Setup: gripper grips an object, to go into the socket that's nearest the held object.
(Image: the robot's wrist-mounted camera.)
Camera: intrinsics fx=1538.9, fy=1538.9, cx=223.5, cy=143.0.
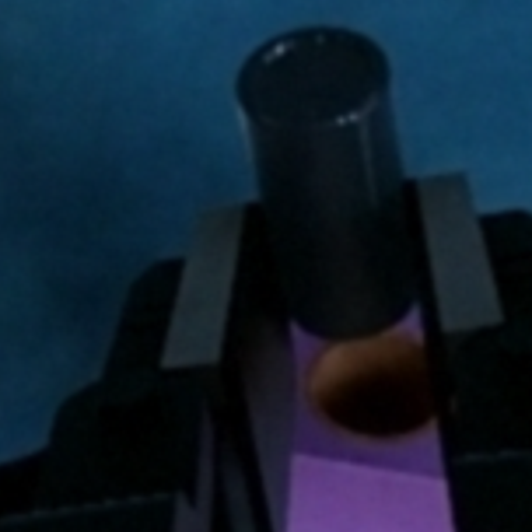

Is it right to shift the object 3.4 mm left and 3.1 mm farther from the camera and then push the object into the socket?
Not yet. That move goes the wrong way. Swing the object's back end 6 degrees right and 4 degrees farther from the camera, pivoting on its leading end. Shift the object 3.4 mm right and 3.1 mm farther from the camera. Then push it straight in.
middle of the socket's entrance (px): [380, 383]
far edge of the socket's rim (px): [379, 333]
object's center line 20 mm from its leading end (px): [326, 158]
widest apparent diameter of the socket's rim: 136 px
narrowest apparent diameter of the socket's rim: 102 px
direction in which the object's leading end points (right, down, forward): [0.17, 0.72, 0.67]
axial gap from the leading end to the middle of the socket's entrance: 19.1 mm
